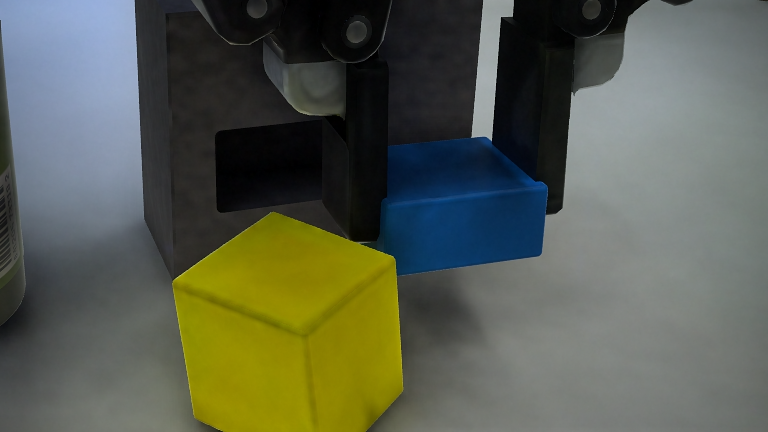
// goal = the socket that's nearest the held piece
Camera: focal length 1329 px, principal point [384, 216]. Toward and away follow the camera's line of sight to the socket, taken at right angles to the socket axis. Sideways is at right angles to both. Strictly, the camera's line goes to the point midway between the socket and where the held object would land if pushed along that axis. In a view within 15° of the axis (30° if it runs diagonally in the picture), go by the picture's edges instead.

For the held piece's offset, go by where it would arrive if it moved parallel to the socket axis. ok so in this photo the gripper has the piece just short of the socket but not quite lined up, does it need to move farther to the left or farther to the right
farther to the left

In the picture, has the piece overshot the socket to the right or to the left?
It has overshot to the right.

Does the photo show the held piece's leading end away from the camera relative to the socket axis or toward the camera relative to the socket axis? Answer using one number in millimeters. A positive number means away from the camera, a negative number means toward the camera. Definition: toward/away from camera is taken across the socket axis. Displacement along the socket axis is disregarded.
13

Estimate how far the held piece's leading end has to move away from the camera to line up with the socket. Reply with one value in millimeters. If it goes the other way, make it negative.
-13

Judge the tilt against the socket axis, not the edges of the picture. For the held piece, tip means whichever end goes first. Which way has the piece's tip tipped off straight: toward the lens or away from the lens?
Away from the lens, by 3°.

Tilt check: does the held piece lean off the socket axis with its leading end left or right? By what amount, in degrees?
left, 2°

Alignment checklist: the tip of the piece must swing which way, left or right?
right

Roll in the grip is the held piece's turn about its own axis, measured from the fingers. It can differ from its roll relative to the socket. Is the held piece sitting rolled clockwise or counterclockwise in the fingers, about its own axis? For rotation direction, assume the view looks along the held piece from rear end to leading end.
clockwise
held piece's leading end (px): [411, 176]
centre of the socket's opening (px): [302, 162]
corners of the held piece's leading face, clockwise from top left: [336, 149], [487, 133], [482, 201], [334, 220]
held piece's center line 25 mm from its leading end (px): [459, 223]
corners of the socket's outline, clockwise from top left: [215, 131], [386, 111], [382, 191], [216, 213]
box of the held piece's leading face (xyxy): [334, 133, 487, 220]
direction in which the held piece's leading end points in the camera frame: [-0.37, -0.40, 0.84]

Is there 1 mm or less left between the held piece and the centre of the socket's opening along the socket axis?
no
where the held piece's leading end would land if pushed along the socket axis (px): [392, 153]
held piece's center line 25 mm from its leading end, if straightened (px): [458, 230]
